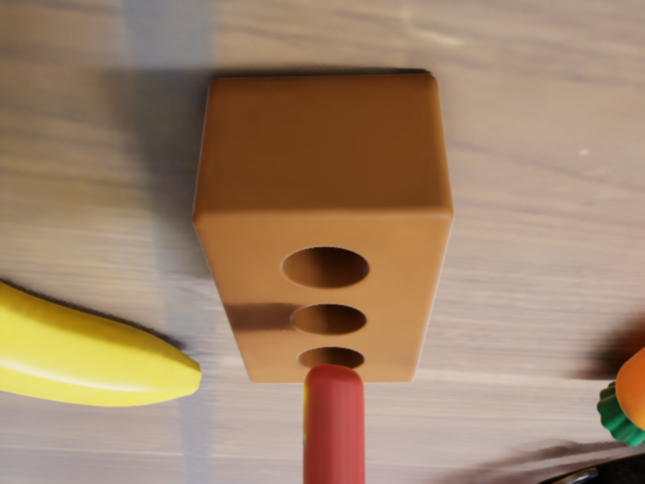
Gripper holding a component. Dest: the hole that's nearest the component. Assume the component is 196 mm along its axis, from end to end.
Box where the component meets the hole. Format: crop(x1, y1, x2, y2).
crop(160, 164, 480, 484)
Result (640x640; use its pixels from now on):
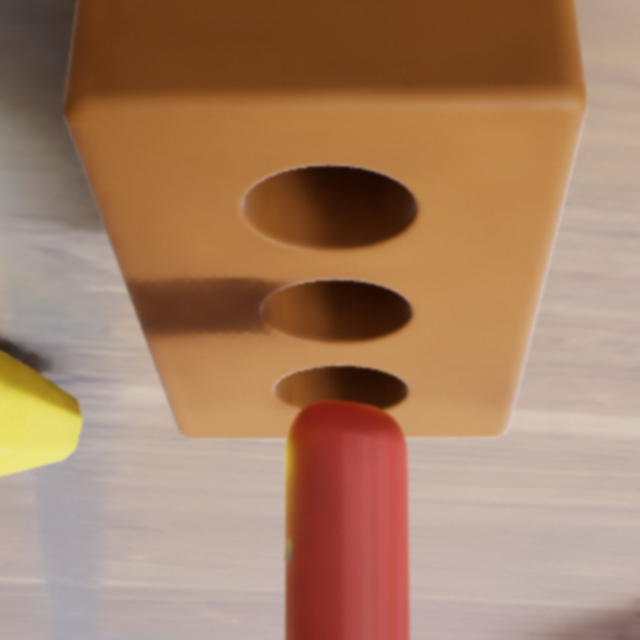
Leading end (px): (346, 405)
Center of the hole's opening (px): (335, 313)
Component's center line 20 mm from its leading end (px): (333, 570)
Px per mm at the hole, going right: 7.5
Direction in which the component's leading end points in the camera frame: [0.08, -0.89, 0.44]
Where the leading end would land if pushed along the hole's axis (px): (345, 302)
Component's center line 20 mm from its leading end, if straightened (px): (347, 567)

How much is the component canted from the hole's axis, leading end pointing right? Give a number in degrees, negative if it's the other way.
5

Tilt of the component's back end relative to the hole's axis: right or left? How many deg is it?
Left, 5°

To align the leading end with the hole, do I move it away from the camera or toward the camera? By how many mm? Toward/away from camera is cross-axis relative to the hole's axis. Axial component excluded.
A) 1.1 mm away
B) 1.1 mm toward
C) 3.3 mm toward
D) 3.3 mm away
D

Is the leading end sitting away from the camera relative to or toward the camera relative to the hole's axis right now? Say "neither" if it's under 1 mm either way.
Toward

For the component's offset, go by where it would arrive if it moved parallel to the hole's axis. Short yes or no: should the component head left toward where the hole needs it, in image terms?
Yes

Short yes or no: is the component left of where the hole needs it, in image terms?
No

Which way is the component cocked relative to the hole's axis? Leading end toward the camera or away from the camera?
Toward
